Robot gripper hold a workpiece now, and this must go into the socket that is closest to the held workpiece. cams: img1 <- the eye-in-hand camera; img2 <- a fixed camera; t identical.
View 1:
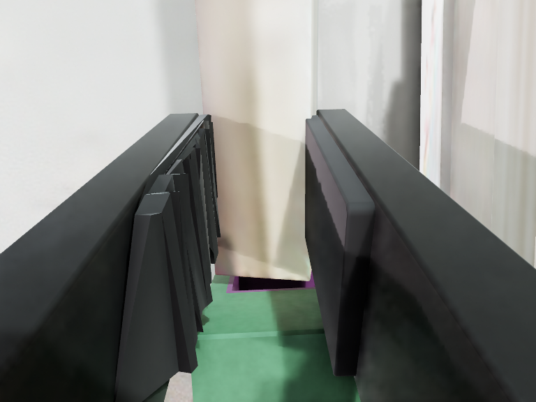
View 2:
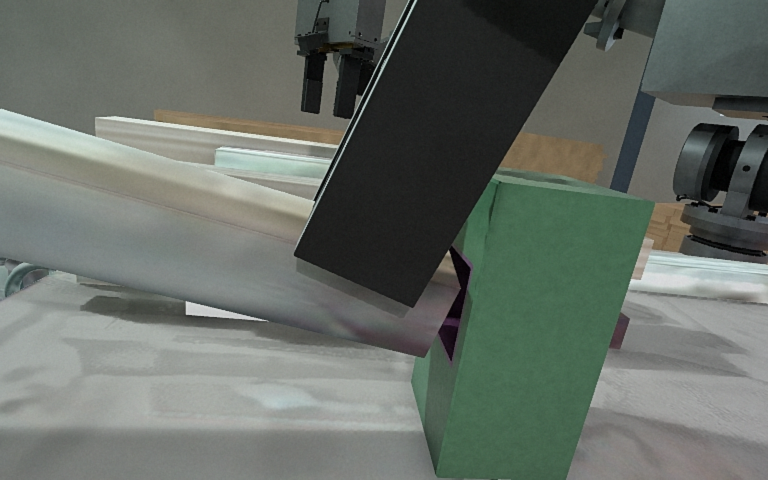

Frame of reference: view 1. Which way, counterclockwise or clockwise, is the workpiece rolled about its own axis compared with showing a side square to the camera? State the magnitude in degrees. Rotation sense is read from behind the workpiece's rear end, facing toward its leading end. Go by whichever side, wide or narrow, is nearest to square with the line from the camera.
Clockwise, 11 degrees
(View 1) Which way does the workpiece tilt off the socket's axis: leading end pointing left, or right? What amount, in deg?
Left, 1 degree
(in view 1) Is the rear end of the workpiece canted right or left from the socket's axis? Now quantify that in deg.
Right, 1 degree
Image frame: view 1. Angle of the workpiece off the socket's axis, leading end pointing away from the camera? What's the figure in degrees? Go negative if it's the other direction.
10
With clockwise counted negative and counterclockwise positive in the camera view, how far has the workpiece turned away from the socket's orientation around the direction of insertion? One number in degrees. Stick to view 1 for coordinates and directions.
-13°
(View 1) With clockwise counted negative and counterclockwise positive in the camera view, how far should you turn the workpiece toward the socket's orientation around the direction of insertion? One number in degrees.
+13°
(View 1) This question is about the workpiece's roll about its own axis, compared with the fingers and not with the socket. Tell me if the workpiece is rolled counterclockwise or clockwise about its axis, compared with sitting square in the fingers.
Clockwise
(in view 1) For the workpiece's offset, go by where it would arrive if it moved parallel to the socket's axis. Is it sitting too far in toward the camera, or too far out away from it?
Too far in toward the camera
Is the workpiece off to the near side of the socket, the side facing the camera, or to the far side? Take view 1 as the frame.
near
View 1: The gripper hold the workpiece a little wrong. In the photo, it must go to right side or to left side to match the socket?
Right side
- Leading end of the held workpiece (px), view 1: [269, 257]
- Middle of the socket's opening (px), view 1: [282, 271]
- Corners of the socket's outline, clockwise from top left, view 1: [237, 261], [321, 257], [340, 285], [231, 291]
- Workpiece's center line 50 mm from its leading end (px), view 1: [264, 66]
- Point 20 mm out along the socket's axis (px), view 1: [279, 201]
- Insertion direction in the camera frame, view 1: [0.04, 0.99, 0.11]
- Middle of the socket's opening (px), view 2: [448, 295]
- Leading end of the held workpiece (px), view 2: [435, 296]
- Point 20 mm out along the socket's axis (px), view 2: [379, 289]
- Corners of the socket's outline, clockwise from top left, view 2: [445, 237], [471, 268], [451, 362], [430, 315]
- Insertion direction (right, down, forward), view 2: [0.99, 0.10, 0.14]
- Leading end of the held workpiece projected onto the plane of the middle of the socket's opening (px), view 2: [451, 298]
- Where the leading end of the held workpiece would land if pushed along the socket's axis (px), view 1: [270, 273]
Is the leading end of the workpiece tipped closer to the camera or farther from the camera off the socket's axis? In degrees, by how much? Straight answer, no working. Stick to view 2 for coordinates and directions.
Farther, 4 degrees
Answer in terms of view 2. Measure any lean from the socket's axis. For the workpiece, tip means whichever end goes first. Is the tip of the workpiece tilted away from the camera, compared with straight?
Yes
